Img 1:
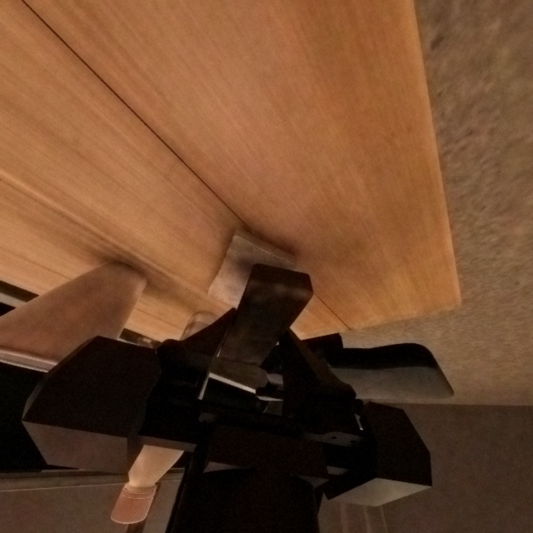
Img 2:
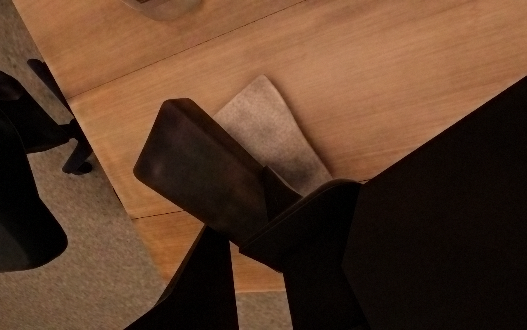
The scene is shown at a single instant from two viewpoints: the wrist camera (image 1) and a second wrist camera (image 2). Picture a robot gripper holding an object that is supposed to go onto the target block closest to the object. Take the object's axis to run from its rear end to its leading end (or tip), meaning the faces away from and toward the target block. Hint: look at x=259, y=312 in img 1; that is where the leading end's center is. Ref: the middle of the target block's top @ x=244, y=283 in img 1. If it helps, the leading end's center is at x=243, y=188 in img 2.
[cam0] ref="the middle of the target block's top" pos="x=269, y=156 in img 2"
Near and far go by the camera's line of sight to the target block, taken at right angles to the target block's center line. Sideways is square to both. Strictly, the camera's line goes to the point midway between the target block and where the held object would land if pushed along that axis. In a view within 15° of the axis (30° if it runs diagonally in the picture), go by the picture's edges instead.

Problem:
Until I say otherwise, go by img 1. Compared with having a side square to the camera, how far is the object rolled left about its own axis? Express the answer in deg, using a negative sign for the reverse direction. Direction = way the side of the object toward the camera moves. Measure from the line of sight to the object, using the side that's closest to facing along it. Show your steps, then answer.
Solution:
Across its leading end, its midline runs from x=237, y=305 to x=280, y=319
Square to the camera, that would run from x=236, y=309 to x=282, y=315
So it's rolled about 14° right
Final answer: -14
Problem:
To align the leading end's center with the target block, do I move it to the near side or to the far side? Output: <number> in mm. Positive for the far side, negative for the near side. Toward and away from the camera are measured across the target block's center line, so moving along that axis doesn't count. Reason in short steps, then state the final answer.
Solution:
Img 1: leading end at x=259, y=312, target block at x=244, y=283
Img 2: leading end at x=243, y=188, target block at x=269, y=156
Let g be the gap along the axis, d the offset away from img 1's camera, and s the offset to the right in img 1
s ≈ 23.1 mm
In img 1 it looks 25.6 mm out along the axis: 0.79 g + 0.61 d - 0.05 s = 25.6
In img 2 it looks -9.3 mm across the axis (right is positive): -0.96 d - 0.28 s = -9.3
Solving: g = 31.6 mm, d = 2.9 mm
Final answer: -2.9
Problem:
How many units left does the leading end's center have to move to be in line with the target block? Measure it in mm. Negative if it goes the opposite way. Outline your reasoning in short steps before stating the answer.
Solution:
Leading end at x=259, y=312, target block at x=244, y=283
Gap along the axis ≈ 31.7 mm
Pushed straight on, it lands at x=263, y=289
Its miss has a component of 19.1 px right
Scale that way ≈ 0.83 px/mm
Offset = 19.1 / 0.83 = 23.0 mm
Final answer: +23.0
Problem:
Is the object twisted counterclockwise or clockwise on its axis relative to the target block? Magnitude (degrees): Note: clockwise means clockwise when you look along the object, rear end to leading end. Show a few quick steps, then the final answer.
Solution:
Across its leading end, its midline runs from x=237, y=305 to x=280, y=319
Matched to the target block, that would run from x=238, y=303 to x=279, y=320
So it's rolled about 8° counterclockwise
Final answer: Counterclockwise, 8 deg
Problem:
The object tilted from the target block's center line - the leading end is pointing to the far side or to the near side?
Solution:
Far side
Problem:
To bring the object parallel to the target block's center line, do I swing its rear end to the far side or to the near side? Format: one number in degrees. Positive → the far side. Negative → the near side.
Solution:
+11
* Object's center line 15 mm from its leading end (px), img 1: x=258, y=324
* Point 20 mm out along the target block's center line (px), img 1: x=241, y=297
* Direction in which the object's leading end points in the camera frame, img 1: [0.06, -0.54, 0.84]
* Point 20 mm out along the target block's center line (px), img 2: x=266, y=163
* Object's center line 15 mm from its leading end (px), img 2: x=241, y=201
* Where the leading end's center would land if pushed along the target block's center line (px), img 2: x=252, y=173
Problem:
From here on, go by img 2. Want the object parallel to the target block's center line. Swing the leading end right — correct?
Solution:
Yes
